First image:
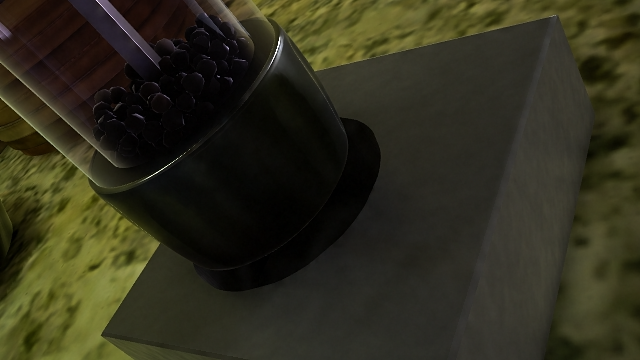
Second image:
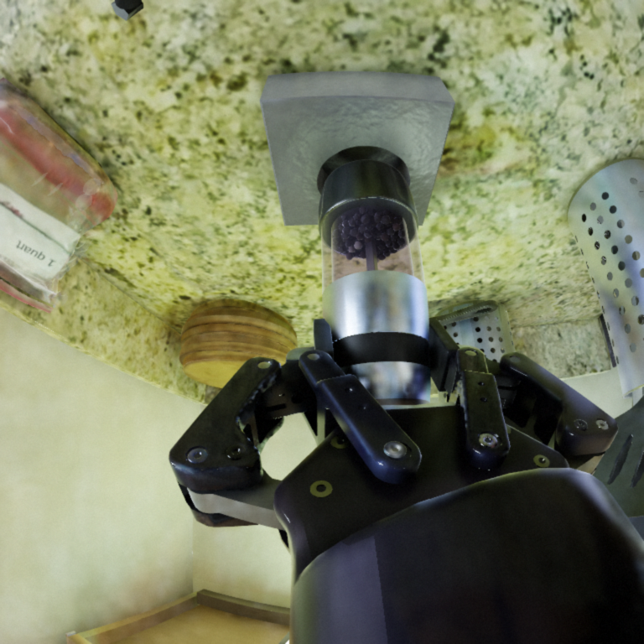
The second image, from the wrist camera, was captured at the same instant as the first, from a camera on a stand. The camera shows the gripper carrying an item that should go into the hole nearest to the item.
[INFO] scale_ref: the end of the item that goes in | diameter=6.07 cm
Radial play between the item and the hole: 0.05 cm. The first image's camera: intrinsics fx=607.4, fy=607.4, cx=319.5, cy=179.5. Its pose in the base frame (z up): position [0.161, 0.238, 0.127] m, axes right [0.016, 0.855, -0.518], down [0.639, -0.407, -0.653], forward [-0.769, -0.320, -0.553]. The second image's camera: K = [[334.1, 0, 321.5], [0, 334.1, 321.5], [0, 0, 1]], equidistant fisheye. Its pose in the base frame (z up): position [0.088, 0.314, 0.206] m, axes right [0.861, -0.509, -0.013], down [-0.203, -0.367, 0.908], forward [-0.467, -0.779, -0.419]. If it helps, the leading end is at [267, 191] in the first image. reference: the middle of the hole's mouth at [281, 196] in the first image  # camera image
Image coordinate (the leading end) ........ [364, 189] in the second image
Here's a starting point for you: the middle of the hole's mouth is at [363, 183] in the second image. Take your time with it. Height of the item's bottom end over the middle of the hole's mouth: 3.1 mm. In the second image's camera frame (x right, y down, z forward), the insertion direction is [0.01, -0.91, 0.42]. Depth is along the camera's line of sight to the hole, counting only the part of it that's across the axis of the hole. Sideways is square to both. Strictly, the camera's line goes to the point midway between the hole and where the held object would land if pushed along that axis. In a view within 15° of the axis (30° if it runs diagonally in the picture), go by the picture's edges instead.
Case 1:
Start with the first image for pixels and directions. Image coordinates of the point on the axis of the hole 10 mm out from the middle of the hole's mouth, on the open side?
[260, 172]

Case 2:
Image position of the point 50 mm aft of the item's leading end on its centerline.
[139, 54]

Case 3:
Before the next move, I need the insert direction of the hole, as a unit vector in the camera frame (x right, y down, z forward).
[0.52, 0.65, 0.55]

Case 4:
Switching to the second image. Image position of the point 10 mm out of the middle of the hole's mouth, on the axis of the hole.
[364, 193]

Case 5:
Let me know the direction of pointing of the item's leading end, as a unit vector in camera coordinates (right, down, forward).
[0.00, -0.92, 0.39]

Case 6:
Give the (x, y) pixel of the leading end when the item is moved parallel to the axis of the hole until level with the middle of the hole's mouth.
[364, 186]

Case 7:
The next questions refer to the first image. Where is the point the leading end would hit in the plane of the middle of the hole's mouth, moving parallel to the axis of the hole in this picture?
[273, 198]

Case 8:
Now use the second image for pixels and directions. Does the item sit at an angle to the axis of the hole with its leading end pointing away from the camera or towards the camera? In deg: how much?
towards, 2°

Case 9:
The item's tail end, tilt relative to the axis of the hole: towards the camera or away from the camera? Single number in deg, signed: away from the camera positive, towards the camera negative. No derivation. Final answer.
+2

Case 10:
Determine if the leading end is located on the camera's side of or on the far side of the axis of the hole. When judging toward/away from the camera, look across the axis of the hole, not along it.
far side
